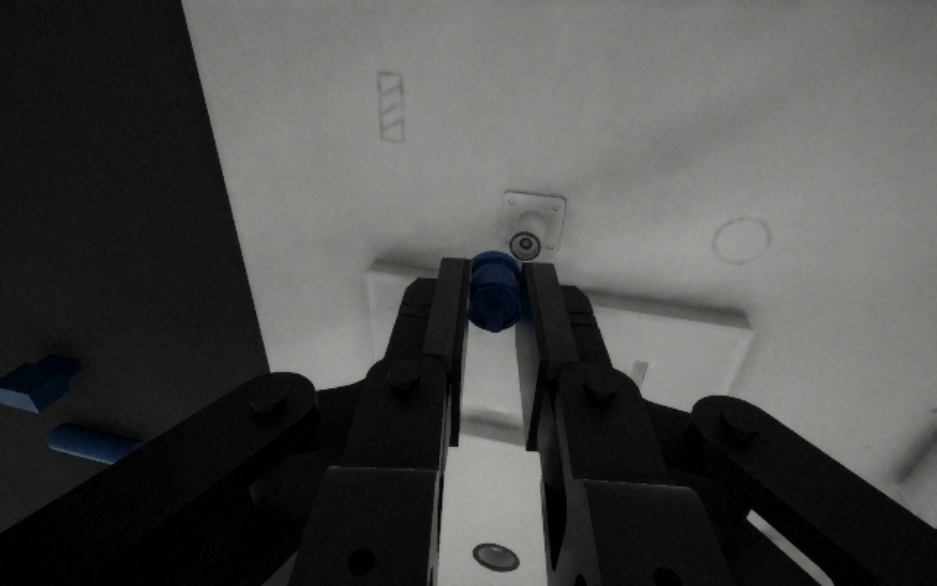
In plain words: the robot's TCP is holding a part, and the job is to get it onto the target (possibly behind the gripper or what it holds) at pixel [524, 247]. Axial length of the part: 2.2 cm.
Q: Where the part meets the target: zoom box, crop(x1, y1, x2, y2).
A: crop(400, 200, 560, 360)
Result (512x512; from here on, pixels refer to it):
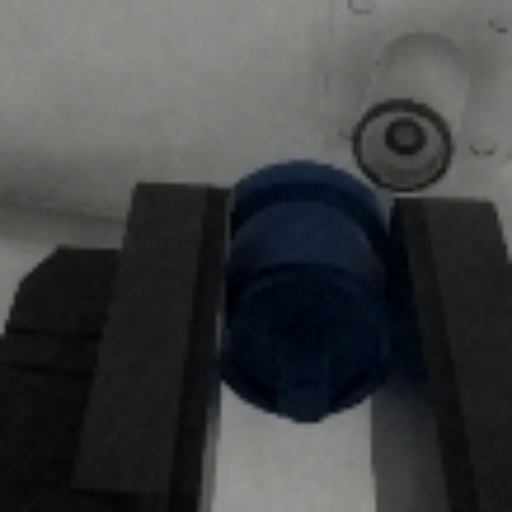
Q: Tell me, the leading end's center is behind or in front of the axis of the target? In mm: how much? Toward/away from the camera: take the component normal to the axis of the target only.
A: 5.4 mm behind
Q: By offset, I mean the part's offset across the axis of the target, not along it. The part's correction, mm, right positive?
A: 5.5 mm
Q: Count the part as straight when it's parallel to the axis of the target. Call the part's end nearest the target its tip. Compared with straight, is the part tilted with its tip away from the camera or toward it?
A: It's tilted with its tip away from the camera.
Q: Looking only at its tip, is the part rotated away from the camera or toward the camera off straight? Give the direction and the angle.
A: Away from the camera, 2.9°
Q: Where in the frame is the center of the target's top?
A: (401, 149)
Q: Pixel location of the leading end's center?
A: (299, 239)
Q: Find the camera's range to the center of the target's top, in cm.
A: 12.8 cm
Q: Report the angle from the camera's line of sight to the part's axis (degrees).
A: 29.4
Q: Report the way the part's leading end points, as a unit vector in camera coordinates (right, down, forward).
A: [0.04, -0.52, 0.85]
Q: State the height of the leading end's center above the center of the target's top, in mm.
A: 9.7
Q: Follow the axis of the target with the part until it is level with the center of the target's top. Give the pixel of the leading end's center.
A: (320, 183)
